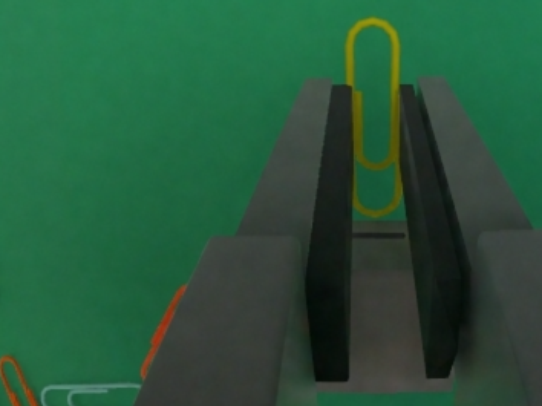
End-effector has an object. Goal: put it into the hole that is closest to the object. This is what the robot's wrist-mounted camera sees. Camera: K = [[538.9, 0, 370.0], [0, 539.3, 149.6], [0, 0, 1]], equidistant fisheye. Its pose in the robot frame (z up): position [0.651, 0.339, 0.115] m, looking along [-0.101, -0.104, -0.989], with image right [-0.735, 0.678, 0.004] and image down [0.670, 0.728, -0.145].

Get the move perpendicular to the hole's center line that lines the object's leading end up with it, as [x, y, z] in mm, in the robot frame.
[0.8, 1.3, 2.4]

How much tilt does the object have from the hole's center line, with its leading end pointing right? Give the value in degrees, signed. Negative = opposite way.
1

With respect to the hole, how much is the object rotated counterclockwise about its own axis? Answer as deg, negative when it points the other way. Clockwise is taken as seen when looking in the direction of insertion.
-1

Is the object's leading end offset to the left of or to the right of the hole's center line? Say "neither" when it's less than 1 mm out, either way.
neither

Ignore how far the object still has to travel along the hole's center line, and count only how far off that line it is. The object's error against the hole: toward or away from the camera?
Away

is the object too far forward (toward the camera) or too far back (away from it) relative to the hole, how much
too far back, 2.8 mm

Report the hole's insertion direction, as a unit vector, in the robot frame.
[0.58, 0.62, -0.53]

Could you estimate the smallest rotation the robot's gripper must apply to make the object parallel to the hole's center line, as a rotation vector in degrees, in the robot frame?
[0, -1, -1]

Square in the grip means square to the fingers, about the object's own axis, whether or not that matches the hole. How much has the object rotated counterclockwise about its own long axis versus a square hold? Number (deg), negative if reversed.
-2

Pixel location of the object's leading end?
[375, 217]

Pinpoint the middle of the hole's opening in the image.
[376, 235]

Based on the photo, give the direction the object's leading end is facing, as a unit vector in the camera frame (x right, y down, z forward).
[0.00, 0.91, 0.41]

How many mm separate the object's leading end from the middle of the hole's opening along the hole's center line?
1.8 mm

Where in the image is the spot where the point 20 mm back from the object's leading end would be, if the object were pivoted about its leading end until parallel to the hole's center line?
[377, 101]

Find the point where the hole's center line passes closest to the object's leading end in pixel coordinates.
[377, 226]

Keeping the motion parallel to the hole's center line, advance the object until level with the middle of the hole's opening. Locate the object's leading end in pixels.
[375, 226]
